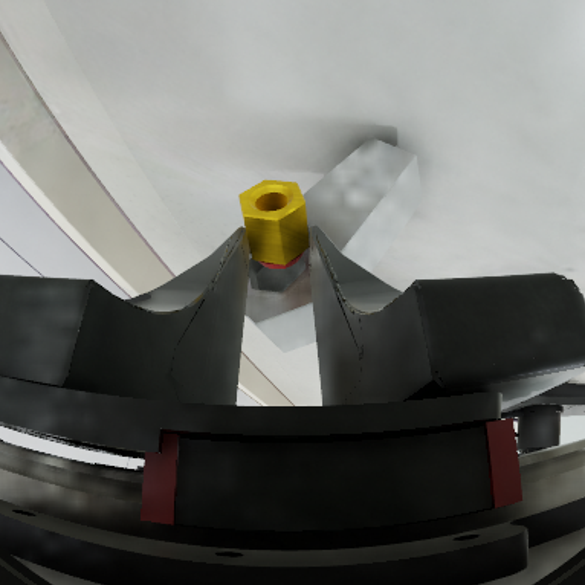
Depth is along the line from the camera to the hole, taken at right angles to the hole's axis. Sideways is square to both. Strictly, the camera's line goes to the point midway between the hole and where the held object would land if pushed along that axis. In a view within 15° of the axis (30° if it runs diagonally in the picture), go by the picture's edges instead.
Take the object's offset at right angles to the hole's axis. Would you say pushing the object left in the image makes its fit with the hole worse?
No
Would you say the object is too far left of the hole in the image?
No
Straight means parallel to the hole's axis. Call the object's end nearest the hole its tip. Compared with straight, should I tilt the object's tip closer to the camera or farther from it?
Farther from the camera.
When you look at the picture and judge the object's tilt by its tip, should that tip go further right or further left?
The tip should go further right.
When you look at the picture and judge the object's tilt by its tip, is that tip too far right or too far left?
The tip is too far left.
